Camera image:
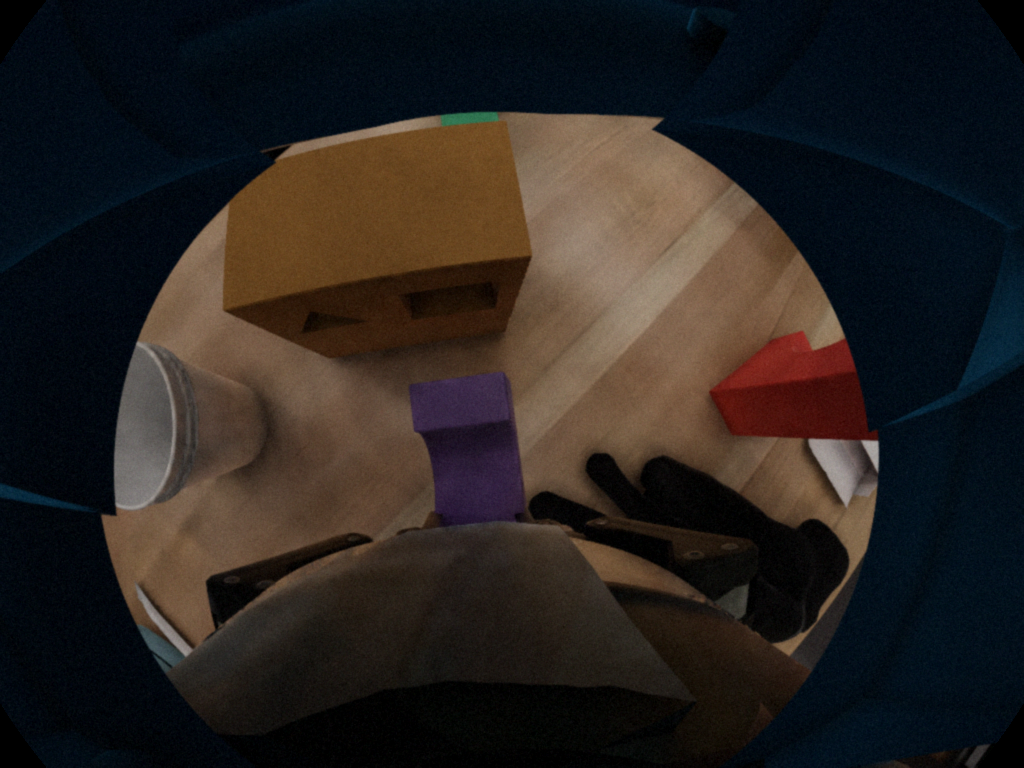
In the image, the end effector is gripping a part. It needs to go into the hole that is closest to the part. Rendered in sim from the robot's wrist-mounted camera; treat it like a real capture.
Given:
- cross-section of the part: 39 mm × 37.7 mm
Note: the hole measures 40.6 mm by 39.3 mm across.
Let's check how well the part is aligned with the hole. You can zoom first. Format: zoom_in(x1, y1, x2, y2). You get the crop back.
zoom_in(280, 130, 660, 510)
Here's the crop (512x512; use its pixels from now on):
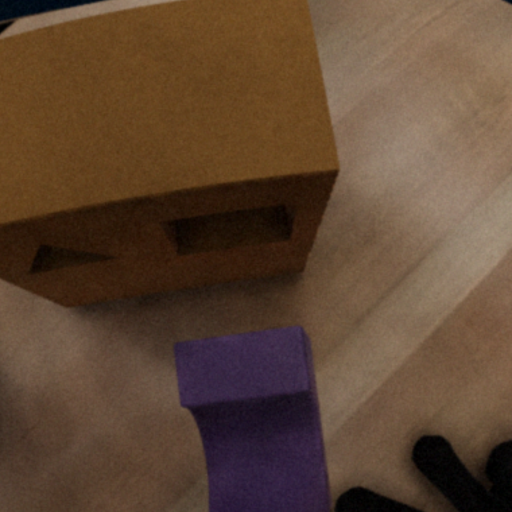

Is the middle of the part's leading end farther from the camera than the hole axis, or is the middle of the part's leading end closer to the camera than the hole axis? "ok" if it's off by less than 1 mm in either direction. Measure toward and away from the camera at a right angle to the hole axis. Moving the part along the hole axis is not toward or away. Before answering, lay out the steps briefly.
Leading end at (247, 338), hole at (231, 231)
Gap along the axis ≈ 33.4 mm
Pushed straight in, it lands at (233, 236)
Its miss has a component of 5.1 px farther from the camera
Scale that way ≈ 0.87 px/mm
Offset = 5.1 / 0.87 = 5.9 mm
So: farther

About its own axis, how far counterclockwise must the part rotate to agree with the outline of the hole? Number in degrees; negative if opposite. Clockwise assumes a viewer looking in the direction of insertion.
-8

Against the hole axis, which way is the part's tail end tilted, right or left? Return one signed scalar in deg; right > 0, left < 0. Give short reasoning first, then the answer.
Leading end at (247, 338)
50 mm back along its center line: (268, 496)
If it were straight, that would be at (271, 495)
The difference has a component of 3.4 px left
At about 3.18 px/mm, that's 3.4 / 3.18 = 1.1 mm
Its tail end leans asin(1.1 / 50) = 1° that way, so its leading end points right
So: -1

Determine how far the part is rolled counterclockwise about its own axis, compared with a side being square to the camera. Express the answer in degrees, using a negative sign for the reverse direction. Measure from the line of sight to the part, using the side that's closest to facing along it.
9
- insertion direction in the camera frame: [-0.15, -0.99, 0.07]
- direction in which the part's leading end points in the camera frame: [-0.13, -0.99, 0.08]
